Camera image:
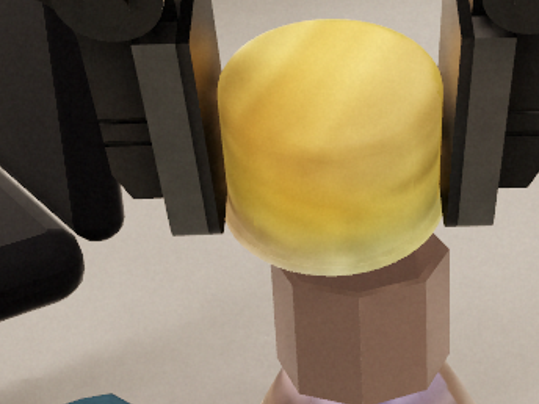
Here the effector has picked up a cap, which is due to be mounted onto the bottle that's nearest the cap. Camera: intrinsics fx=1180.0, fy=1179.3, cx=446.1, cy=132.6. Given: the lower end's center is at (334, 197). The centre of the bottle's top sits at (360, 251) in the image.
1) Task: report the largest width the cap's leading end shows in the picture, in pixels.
223
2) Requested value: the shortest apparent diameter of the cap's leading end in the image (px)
149
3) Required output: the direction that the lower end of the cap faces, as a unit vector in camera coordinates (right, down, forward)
[-0.03, 0.78, 0.63]
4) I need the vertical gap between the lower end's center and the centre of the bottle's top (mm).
9.2
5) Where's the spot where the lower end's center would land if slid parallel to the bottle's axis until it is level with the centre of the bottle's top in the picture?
(336, 252)
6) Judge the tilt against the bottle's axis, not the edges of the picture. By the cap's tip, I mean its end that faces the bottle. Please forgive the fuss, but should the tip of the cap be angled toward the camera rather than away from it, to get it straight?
Yes
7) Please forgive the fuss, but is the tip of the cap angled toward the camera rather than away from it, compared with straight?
No
